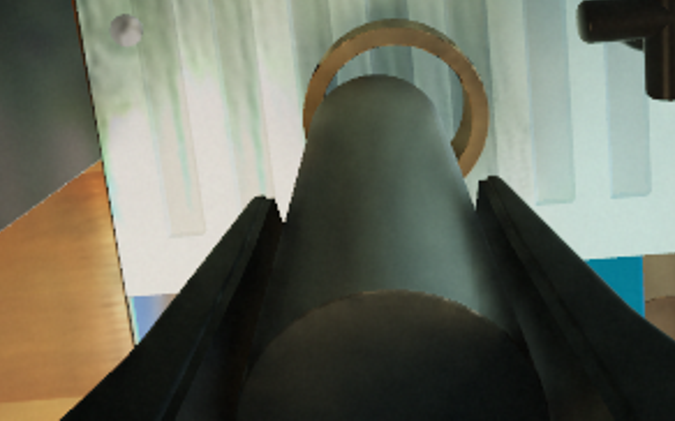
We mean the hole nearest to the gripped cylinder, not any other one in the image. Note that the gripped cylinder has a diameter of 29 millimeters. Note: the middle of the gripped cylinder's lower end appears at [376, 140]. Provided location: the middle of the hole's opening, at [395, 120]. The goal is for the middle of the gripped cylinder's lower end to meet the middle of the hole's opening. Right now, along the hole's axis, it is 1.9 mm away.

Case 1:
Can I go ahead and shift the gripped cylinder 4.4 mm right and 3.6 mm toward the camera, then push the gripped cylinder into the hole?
Yes. It's already straight, so go ahead.

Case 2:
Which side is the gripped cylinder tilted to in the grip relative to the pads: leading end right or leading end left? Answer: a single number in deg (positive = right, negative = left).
0.0
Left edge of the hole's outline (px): [320, 124]
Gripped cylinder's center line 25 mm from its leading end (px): [378, 182]
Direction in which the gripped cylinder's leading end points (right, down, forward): [0.01, -0.18, 0.98]
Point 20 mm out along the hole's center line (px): [399, 148]
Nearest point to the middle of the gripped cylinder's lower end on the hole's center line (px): [396, 122]
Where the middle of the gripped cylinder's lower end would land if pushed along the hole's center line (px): [376, 137]
